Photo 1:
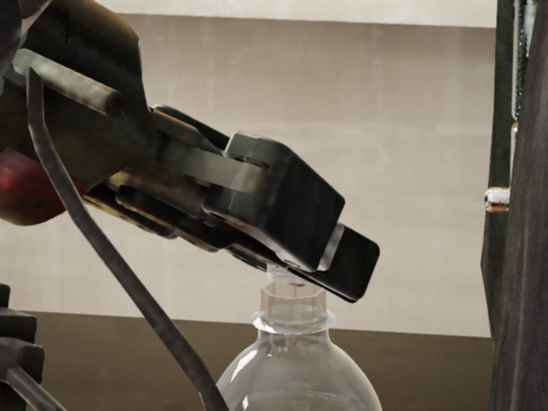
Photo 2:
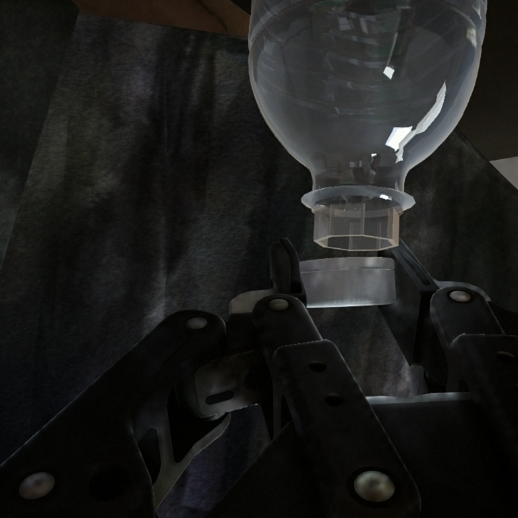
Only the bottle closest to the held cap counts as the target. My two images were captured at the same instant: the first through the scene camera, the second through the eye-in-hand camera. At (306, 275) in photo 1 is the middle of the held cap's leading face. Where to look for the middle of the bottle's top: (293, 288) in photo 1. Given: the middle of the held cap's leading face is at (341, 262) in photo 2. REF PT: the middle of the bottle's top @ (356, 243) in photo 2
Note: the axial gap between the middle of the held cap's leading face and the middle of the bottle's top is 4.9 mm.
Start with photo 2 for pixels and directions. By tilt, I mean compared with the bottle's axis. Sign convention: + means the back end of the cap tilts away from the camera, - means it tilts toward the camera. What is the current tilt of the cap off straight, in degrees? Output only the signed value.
+4.5
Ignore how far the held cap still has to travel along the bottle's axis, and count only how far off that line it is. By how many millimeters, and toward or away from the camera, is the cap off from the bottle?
3.1 mm away from the camera.
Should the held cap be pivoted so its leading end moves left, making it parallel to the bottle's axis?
no
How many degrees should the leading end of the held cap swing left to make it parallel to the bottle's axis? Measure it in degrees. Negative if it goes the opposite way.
-5.1
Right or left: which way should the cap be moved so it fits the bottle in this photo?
right
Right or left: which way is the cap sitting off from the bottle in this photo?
left
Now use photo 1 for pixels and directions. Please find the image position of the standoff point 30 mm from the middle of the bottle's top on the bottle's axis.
(293, 208)
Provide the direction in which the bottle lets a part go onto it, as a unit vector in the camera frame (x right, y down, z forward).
[0.00, 0.96, 0.29]
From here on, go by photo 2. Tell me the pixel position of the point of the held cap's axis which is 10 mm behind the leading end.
(343, 297)
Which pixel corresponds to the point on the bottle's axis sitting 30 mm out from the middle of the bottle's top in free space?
(352, 353)
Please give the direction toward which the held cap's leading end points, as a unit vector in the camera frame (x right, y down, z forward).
[-0.04, -0.99, 0.10]
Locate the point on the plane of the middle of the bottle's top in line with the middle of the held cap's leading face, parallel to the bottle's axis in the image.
(342, 245)
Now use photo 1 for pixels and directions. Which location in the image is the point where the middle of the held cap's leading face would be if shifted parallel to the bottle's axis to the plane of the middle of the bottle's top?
(306, 288)
